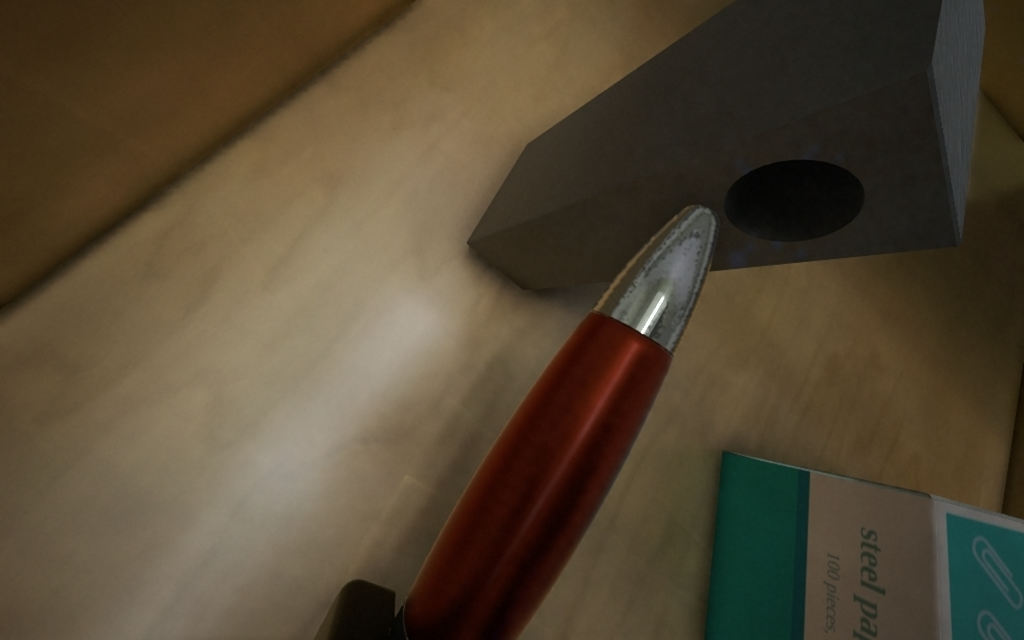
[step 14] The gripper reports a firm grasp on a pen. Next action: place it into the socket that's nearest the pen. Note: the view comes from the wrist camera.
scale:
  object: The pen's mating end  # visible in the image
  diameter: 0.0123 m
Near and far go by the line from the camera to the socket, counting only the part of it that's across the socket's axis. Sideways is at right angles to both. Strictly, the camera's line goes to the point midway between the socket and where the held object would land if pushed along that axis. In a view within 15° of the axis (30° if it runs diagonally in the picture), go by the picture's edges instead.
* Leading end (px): (703, 213)
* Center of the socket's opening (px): (786, 205)
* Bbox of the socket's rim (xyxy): [723, 159, 864, 241]
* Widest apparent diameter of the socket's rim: 141 px
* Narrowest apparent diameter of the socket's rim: 81 px
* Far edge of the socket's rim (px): (770, 241)
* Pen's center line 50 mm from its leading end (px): (462, 602)
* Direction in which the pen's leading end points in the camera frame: [0.52, -0.85, -0.02]
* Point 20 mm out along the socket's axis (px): (749, 330)
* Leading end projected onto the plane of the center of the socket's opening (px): (738, 122)
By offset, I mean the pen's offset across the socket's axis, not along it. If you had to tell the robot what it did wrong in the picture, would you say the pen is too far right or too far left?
I'd say it's too far left.
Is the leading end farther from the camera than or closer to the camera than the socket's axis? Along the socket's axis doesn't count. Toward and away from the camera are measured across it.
Closer
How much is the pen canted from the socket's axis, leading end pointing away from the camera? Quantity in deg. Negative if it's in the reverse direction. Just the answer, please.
-14
